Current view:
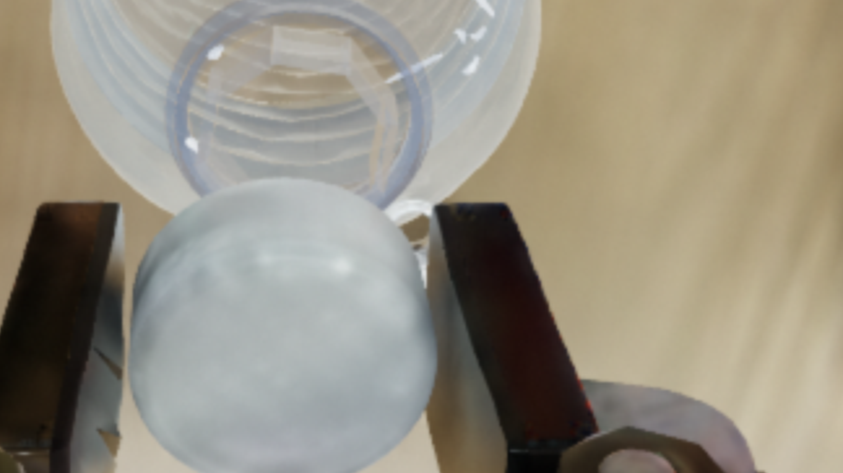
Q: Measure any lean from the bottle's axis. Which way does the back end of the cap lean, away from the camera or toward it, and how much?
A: Away from the camera, 7.7 degrees.
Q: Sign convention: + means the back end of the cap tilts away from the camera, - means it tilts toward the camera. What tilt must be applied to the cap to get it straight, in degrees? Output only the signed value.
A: -7.7
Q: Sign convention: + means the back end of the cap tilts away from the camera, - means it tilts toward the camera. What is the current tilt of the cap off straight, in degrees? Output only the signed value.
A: +7.7
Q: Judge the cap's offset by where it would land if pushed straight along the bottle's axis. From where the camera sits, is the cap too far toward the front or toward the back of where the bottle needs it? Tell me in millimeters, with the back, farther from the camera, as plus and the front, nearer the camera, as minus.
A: +2.4 mm
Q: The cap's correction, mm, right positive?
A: 1.1 mm
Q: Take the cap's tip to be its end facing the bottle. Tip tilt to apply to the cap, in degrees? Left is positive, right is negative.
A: -2.7°
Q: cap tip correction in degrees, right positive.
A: 2.7
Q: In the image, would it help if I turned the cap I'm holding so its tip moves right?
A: Yes
